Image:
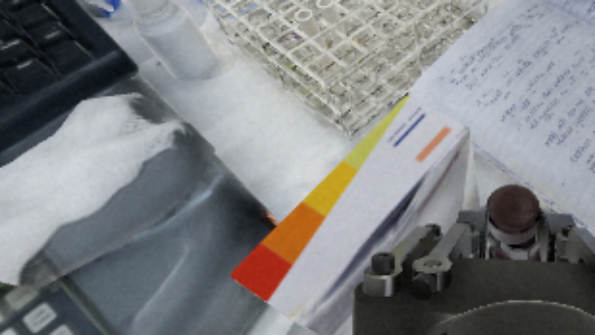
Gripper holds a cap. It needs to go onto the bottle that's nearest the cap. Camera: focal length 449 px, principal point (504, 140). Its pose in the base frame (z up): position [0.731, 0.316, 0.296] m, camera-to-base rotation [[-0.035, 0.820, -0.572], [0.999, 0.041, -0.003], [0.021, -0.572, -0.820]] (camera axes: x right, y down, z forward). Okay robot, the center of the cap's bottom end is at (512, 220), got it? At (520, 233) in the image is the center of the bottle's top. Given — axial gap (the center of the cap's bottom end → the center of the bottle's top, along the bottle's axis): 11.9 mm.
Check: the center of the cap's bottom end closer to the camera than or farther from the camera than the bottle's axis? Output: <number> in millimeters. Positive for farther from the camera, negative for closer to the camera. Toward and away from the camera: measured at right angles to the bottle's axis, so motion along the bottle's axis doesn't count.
1.5

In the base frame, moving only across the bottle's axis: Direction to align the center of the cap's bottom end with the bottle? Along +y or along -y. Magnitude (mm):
+y, 4.8 mm

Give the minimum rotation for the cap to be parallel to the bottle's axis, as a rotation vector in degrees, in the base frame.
[0, 0, 0]

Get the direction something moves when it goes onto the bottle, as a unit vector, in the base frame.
[0.00, 0.00, -1.00]
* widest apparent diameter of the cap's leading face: 52 px
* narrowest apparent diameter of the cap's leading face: 48 px
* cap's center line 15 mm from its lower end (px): (513, 207)
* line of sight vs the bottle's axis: 23.4°
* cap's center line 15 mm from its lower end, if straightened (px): (513, 207)
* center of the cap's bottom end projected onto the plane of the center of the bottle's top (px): (512, 229)
